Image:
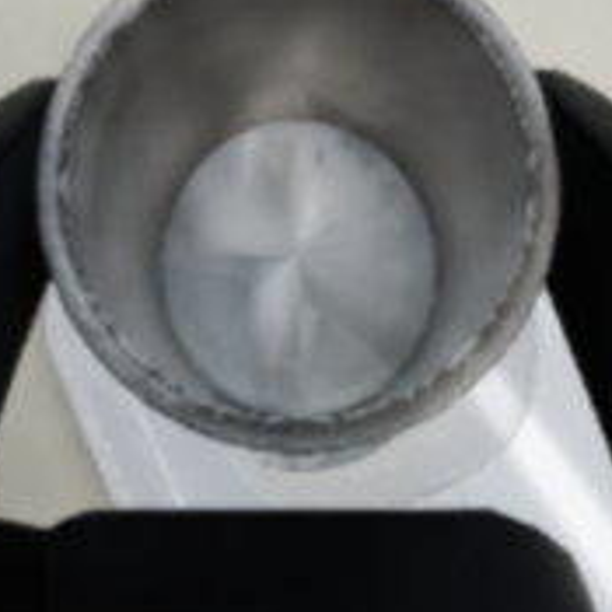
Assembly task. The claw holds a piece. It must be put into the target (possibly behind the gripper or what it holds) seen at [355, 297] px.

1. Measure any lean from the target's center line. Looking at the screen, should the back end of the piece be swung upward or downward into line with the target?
downward

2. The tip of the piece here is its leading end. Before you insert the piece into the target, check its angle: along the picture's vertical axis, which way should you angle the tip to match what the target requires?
Up

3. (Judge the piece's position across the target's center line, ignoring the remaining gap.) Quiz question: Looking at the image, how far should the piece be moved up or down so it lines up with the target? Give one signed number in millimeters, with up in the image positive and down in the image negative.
-5.2 mm

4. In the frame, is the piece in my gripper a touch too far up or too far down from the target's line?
up
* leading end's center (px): (298, 269)
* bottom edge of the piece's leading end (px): (299, 472)
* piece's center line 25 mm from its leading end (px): (297, 239)

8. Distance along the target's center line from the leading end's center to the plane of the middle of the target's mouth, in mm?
Hard to tell when looking along the axis: probably 0 to 15 mm. A look from the side would settle it.
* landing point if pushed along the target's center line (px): (298, 272)
